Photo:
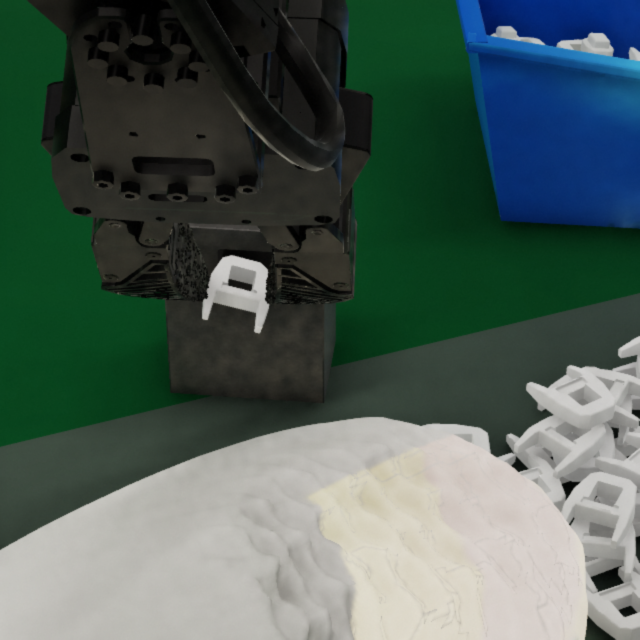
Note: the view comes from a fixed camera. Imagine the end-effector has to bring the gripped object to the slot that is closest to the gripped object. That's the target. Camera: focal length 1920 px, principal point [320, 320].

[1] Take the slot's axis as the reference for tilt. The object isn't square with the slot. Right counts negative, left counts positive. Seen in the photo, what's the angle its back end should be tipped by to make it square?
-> 2°
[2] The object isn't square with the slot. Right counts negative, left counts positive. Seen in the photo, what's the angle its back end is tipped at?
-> -2°
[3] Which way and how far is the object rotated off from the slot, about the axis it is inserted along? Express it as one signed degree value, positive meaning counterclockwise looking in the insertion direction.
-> -15°
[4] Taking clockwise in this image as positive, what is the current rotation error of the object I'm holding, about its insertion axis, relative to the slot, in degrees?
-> +15°
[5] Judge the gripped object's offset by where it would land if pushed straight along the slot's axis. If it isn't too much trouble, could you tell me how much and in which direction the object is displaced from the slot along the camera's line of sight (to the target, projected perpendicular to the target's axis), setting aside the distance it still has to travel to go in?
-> 3 mm toward the camera
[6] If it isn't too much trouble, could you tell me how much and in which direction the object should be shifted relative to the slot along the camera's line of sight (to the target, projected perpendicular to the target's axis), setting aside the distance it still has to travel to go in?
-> 3 mm away from the camera
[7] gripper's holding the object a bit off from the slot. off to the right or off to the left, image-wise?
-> to the left
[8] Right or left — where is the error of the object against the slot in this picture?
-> Left
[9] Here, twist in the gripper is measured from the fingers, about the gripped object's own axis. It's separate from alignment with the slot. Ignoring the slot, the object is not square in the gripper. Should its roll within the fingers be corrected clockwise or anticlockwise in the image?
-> Anticlockwise
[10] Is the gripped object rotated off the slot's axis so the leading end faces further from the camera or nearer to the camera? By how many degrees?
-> Nearer, 7°
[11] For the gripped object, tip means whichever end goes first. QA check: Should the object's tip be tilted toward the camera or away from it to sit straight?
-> The tip should be tilted 7° away from the camera.
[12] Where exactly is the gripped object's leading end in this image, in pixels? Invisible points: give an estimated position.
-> [244, 264]
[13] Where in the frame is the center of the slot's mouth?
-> [252, 261]
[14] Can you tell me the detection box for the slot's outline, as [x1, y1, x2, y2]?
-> [217, 248, 286, 275]
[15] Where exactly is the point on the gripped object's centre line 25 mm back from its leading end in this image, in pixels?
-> [234, 310]
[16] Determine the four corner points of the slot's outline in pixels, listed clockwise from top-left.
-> [217, 248], [286, 252], [286, 275], [218, 270]
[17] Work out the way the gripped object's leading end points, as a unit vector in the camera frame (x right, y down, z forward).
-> [0.11, -0.67, 0.73]
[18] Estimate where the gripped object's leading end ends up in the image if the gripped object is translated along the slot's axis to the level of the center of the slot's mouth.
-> [247, 252]
